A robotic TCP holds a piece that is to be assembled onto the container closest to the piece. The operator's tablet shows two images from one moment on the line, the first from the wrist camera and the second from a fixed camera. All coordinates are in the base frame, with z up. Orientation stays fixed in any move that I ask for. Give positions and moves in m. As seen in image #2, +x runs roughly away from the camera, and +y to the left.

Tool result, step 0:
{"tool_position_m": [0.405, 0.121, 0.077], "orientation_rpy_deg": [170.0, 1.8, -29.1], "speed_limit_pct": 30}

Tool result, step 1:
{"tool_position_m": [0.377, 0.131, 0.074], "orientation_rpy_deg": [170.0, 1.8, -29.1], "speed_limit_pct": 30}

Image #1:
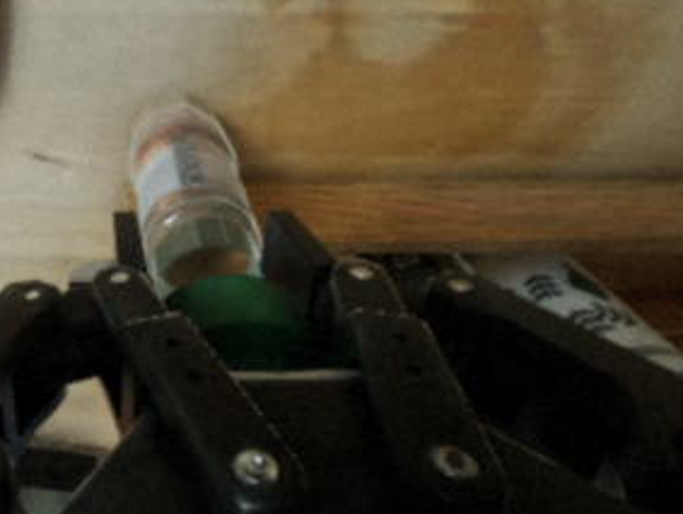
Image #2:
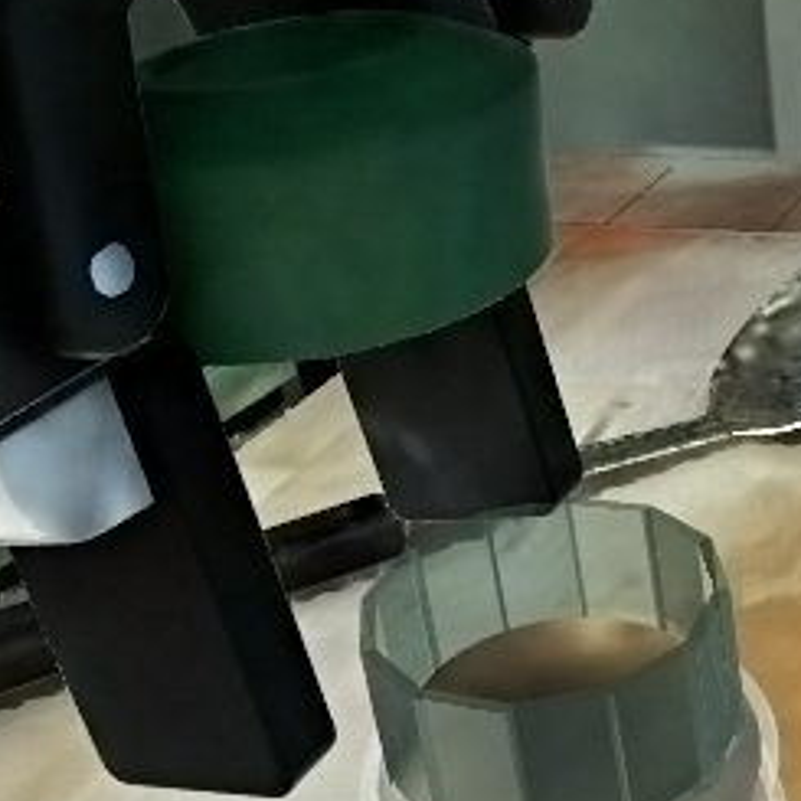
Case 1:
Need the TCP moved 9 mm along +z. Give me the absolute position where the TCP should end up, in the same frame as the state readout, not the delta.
[0.377, 0.131, 0.083]
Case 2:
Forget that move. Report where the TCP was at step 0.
[0.405, 0.121, 0.077]
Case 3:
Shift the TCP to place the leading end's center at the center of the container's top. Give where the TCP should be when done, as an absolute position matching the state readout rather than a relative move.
[0.374, 0.117, 0.041]
